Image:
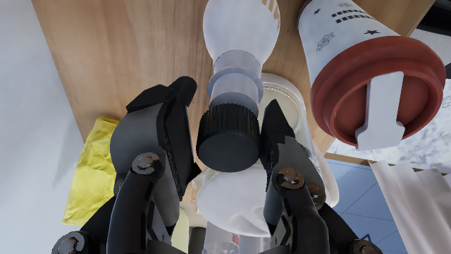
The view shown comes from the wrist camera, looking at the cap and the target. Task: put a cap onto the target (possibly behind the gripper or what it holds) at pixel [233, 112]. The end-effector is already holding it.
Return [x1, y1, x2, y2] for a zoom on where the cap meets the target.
[180, 70, 280, 170]
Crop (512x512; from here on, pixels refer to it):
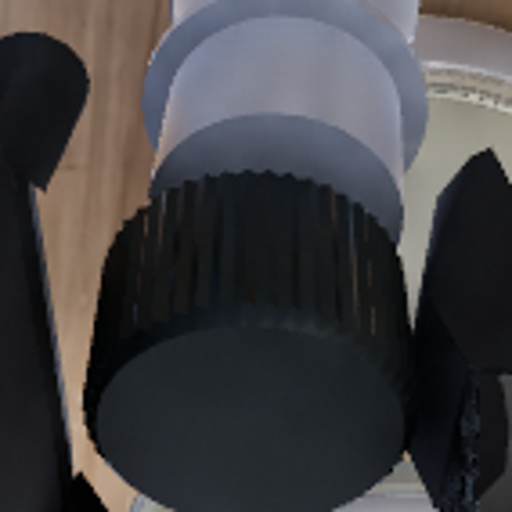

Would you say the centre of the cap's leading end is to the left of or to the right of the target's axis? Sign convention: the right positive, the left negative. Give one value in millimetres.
-1.5

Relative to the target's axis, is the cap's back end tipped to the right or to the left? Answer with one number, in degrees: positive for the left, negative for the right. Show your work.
Leading end at x=253, y=288
10 mm back along its center line: x=251, y=358
If it were straight, that would be at x=245, y=358
The difference has a component of 5.6 px to the right
At about 10.21 px/mm, that's 5.6 / 10.21 = 0.5 mm
Its back end leans asin(0.5 / 10) = 3° that way, so its leading end points to the left
=> -3

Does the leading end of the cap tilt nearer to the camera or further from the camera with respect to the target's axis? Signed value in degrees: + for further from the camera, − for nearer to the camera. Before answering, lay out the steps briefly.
Leading end at x=253, y=288
10 mm back along its center line: x=251, y=358
If it were straight, that would be at x=245, y=358
The difference has a component of 0.2 px further from the camera
At about 7.01 px/mm, that's 0.2 / 7.01 = 0.0 mm
Its back end leans asin(0.0 / 10) = 0° that way
=> 0

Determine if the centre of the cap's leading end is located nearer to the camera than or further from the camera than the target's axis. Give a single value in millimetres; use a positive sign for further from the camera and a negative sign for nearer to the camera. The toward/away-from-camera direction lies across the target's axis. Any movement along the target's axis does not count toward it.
7.2
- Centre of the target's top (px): x=274, y=219
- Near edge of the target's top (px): x=285, y=113
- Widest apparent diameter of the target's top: 257 px
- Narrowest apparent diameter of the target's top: 197 px
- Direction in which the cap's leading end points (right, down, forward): [0.03, -0.69, 0.72]
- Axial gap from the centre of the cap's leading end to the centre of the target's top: 2.8 mm
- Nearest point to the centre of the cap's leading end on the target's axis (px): x=272, y=237
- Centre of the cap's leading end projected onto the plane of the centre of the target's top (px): x=254, y=270
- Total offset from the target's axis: 7.4 mm
